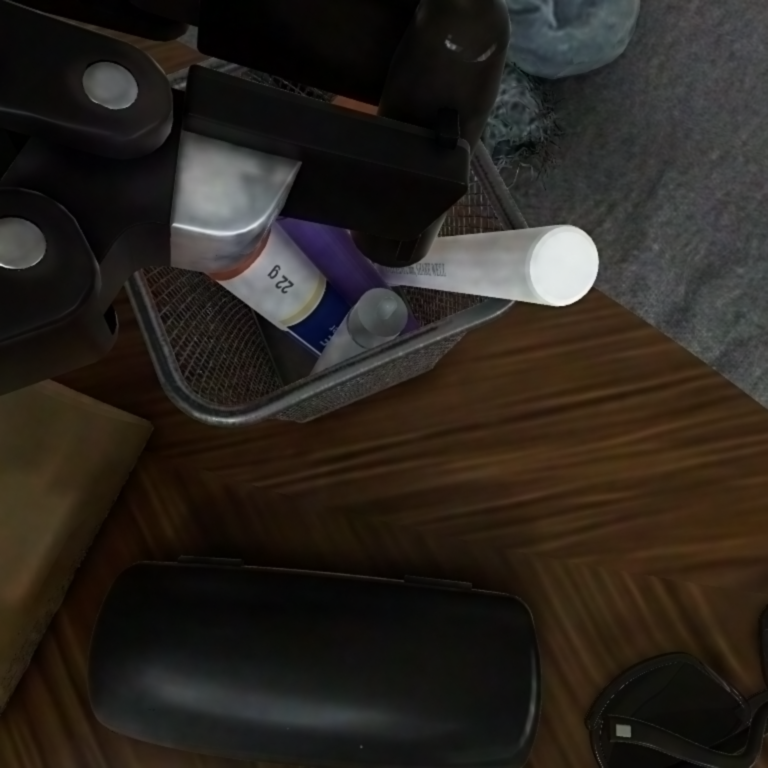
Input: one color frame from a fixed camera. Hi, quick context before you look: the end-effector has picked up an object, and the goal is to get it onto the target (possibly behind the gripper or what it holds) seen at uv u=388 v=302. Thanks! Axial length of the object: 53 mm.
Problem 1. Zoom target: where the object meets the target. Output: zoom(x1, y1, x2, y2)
zoom(230, 160, 440, 370)
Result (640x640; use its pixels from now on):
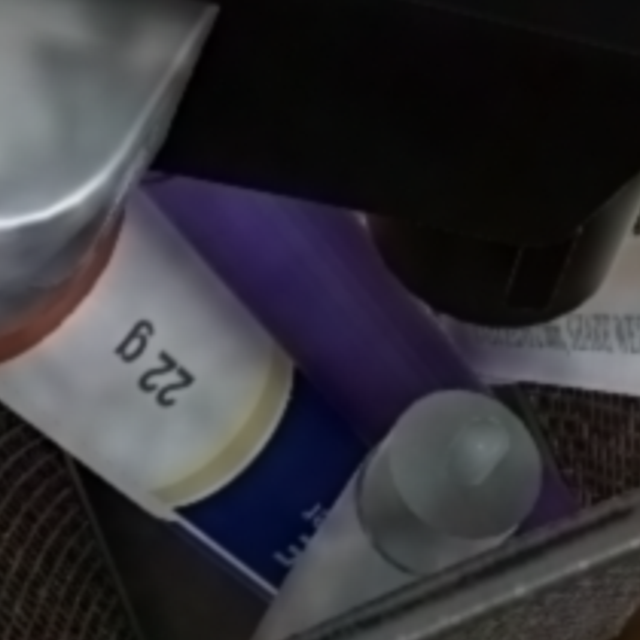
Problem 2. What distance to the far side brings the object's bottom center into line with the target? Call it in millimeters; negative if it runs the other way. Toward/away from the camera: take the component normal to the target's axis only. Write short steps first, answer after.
Bottom at (494, 208), target at (483, 433)
Gap along the axis ≈ 26.3 mm
Pushed straight on, it lands at (499, 366)
Its miss has a component of 66.6 px to the far side
Scale that way ≈ 10.96 px/mm
Offset = 66.6 / 10.96 = 6.1 mm
Answer: -6.1
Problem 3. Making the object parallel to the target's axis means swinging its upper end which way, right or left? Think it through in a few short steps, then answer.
Bottom at (494, 208)
10 mm back along its center line: (523, 127)
If it were straight, that would be at (492, 128)
The difference has a component of 30.5 px right
At about 15.64 px/mm, that's 30.5 / 15.64 = 2.0 mm
Its upper end leans asin(2.0 / 10) = 12° that way, so its bottom points left
Answer: Left
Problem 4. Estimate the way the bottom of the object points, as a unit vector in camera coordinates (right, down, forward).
[-0.17, 0.24, 0.96]
